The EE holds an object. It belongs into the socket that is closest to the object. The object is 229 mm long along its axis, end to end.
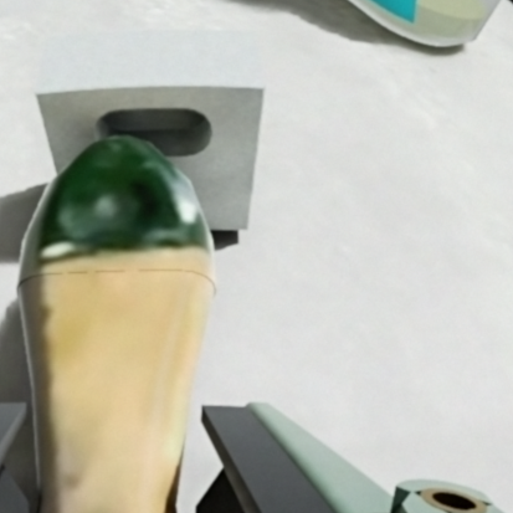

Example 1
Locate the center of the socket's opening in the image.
[153, 133]
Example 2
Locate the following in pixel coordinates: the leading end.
[121, 140]
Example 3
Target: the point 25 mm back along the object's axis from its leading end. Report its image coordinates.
[117, 224]
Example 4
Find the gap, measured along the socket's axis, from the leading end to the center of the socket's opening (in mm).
1 mm
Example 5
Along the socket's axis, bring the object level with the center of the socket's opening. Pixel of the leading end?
[121, 136]
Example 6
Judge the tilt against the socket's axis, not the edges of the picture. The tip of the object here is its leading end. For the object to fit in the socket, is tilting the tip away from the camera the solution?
Yes
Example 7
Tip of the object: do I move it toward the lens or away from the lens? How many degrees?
Away from the lens, 3°
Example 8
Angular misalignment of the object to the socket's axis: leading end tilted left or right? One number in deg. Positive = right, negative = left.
-1
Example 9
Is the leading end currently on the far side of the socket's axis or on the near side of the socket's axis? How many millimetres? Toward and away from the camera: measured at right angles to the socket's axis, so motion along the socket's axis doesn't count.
far side, 1 mm
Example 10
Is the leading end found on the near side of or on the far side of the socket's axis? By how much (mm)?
far side, 1 mm
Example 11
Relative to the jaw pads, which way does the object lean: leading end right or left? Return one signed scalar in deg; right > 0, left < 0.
1
